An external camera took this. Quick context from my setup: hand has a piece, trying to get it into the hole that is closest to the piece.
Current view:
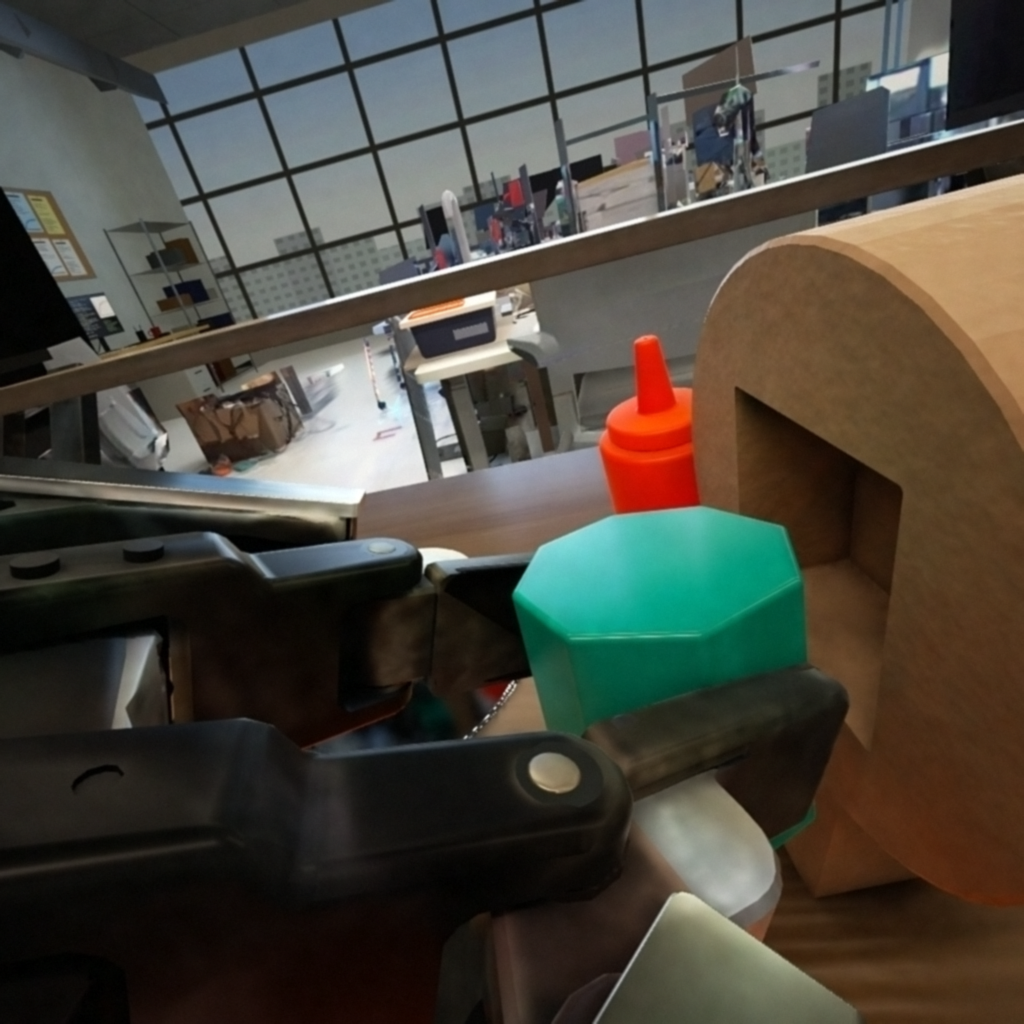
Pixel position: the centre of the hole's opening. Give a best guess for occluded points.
(796, 552)
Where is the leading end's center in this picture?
(751, 621)
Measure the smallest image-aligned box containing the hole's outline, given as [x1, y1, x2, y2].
[734, 384, 903, 754]
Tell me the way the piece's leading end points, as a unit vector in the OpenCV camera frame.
[0.86, -0.35, 0.38]
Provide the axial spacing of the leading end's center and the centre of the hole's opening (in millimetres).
8.0 mm
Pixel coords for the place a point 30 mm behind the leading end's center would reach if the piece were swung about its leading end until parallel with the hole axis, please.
(577, 661)
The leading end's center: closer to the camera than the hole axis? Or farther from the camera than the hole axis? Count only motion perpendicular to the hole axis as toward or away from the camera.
Farther
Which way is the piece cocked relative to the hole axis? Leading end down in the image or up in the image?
Up
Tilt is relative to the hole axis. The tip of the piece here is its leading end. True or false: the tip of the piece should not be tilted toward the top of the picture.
True
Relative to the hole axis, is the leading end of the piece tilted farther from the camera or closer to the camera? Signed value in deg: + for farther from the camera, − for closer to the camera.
23
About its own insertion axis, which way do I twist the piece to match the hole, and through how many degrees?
Clockwise, through 8 degrees.
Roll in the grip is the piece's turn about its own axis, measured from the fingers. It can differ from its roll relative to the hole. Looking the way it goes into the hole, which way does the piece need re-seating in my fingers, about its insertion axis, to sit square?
Clockwise
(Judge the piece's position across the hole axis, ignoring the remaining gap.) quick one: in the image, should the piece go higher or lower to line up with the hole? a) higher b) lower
a
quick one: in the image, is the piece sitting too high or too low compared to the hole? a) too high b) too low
b
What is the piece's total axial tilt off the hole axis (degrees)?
27°
